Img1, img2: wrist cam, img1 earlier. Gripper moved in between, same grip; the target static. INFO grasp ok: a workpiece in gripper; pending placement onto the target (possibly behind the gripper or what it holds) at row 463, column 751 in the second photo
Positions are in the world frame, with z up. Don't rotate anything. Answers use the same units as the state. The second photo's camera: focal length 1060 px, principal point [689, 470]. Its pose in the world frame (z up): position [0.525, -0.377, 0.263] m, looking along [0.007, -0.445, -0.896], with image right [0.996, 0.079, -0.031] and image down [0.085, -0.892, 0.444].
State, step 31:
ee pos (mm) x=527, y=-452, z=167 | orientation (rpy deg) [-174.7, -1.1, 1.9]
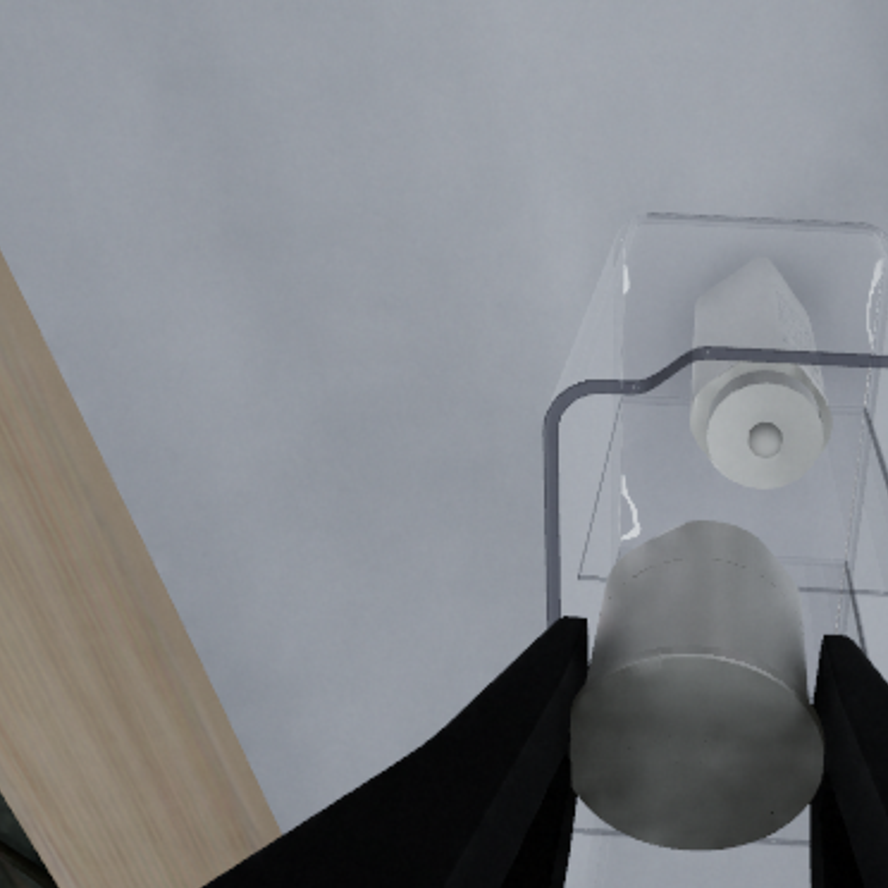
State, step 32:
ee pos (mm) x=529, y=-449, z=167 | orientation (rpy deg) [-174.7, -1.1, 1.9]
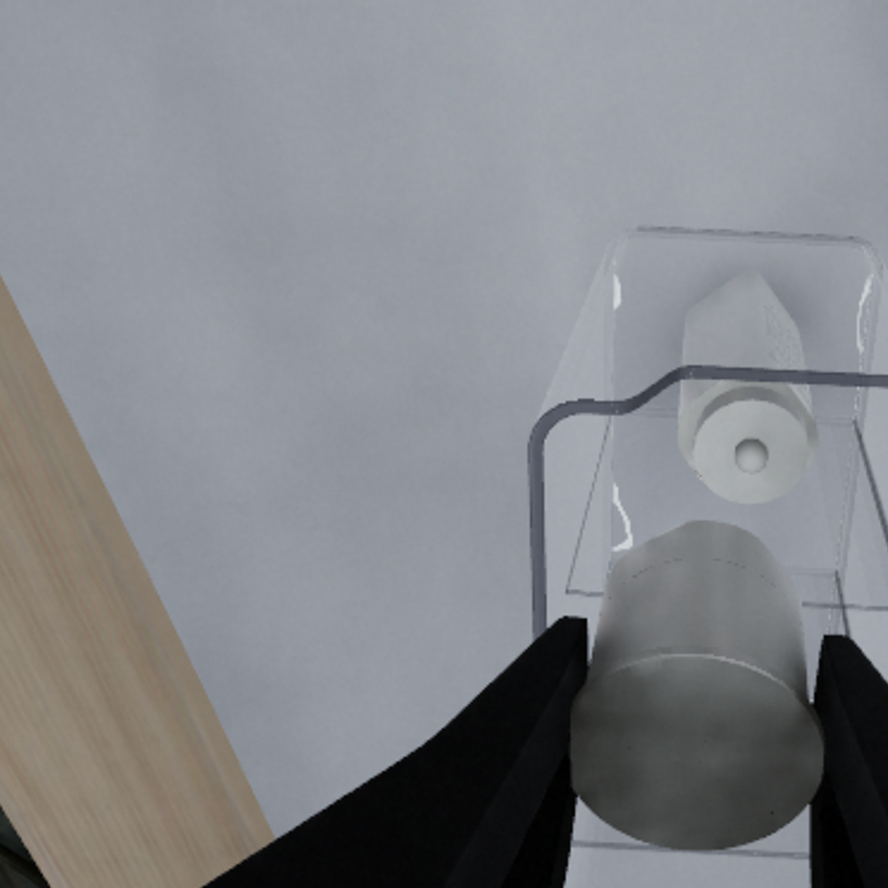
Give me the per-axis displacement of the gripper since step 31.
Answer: x=2, y=3, z=0
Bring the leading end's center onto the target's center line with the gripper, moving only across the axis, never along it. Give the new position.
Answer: x=536, y=-452, z=167
